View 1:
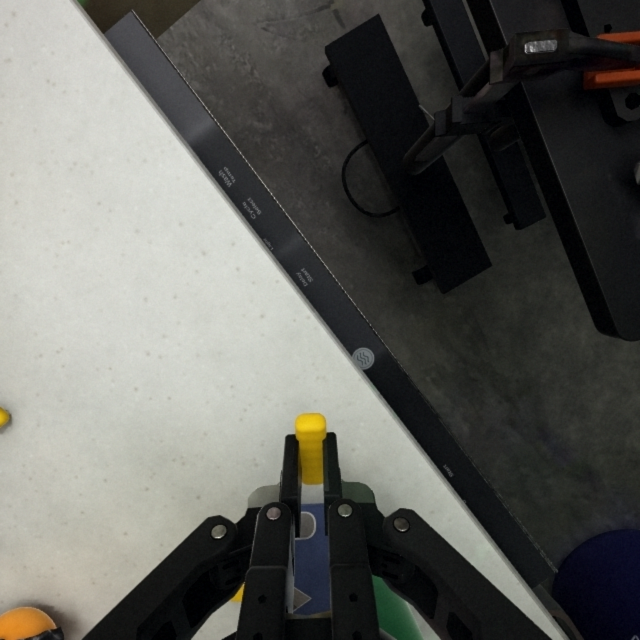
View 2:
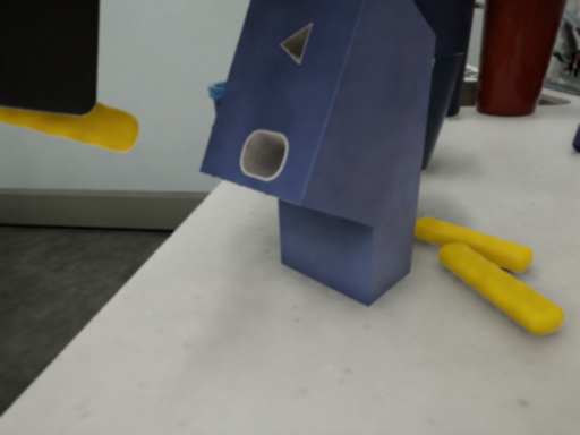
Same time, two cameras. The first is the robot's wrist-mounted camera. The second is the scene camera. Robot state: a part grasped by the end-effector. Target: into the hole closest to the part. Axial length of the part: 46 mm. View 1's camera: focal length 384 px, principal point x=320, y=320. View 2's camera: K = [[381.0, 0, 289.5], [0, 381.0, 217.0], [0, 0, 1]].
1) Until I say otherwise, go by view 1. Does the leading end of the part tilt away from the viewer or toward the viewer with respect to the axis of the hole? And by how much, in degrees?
toward, 2°
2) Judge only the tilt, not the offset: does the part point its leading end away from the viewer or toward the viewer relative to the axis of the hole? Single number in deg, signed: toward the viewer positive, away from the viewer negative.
2
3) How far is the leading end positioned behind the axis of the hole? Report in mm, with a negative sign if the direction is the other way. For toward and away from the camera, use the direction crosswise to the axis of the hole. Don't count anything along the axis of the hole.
5.8
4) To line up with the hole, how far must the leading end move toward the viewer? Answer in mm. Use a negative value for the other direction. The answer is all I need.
5.8
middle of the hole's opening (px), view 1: x=298, y=525
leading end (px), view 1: x=313, y=478
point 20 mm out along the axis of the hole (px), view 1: x=296, y=507
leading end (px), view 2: x=131, y=134
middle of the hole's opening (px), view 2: x=262, y=154
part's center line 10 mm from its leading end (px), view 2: x=88, y=122
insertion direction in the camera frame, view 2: [0.63, 0.15, 0.76]
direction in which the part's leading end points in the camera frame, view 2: [0.64, 0.12, 0.76]
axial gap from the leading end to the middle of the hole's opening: 34.8 mm
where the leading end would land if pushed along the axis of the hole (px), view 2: x=237, y=170
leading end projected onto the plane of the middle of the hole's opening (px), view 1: x=315, y=512
